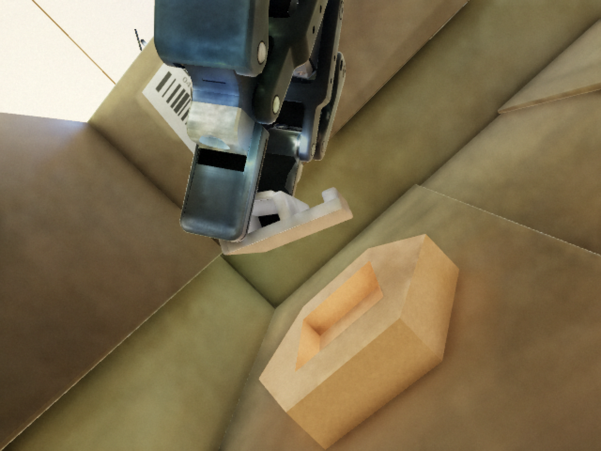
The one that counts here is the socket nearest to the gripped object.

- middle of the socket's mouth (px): (336, 309)
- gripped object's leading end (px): (296, 234)
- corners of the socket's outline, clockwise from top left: (303, 319), (369, 260), (383, 296), (294, 372)
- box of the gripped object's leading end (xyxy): [222, 208, 353, 256]
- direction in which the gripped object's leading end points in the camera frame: [0.34, 0.93, -0.12]
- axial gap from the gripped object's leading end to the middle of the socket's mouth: 35 mm
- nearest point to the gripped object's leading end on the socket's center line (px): (276, 250)
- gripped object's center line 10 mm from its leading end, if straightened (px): (277, 215)
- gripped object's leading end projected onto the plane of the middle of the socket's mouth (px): (360, 299)
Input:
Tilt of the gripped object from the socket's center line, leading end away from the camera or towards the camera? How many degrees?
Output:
11° towards
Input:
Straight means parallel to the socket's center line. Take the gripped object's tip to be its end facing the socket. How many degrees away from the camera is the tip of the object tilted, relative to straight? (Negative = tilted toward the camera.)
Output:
-11°
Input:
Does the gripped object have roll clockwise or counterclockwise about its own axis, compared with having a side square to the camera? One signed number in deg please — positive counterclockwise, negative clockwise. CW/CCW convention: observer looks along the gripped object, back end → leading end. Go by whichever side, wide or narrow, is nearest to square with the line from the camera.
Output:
-12
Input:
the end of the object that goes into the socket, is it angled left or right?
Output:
left
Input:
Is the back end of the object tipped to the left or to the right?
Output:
right
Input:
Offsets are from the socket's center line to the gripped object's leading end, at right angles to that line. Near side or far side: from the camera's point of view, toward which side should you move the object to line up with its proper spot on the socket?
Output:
Far side
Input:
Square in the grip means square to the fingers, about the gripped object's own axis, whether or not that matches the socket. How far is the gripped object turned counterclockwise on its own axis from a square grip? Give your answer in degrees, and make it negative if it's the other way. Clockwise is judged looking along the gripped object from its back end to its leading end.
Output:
1
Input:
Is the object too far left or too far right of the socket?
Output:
right
